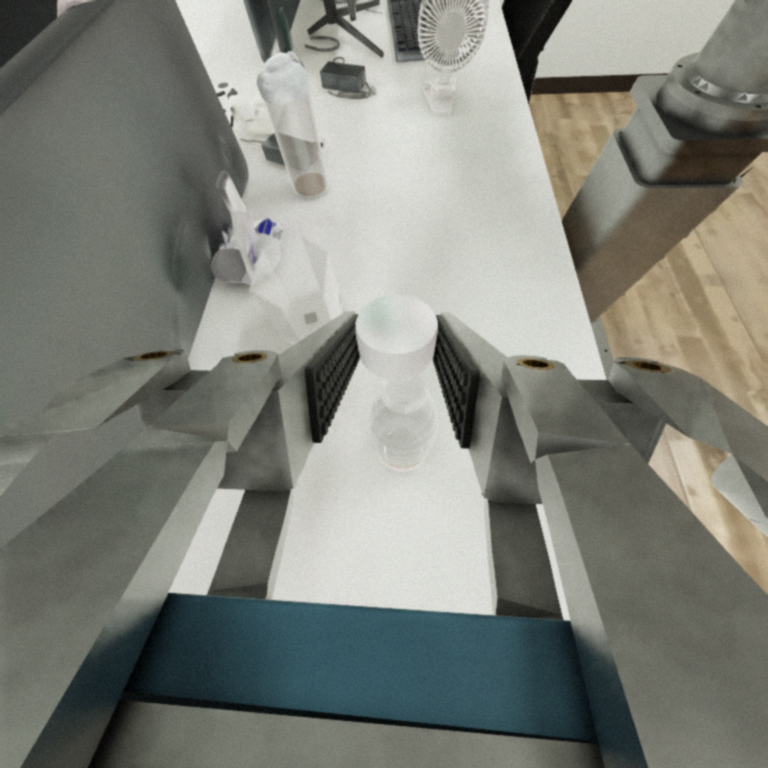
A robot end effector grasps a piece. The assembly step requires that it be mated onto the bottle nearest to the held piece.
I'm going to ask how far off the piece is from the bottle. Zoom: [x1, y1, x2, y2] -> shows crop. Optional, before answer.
[310, 290, 450, 430]
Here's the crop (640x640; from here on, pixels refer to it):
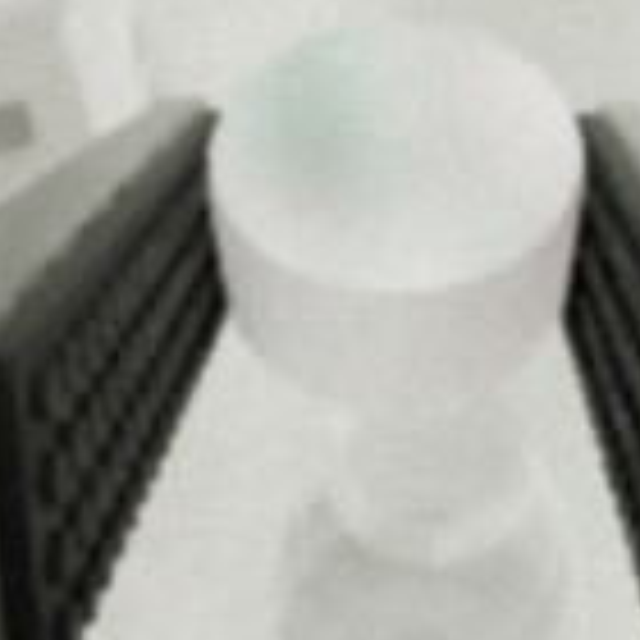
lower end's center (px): (394, 281)
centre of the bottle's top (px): (432, 426)
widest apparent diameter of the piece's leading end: 333 px
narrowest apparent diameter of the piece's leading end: 260 px
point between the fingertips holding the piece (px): (397, 213)
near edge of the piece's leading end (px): (388, 421)
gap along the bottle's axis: 36.6 mm
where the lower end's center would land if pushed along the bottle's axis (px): (394, 425)
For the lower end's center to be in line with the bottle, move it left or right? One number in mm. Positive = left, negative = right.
-4.6
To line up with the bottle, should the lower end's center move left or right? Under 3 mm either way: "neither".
right
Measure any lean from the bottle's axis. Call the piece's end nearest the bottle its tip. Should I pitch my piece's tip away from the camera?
Yes.
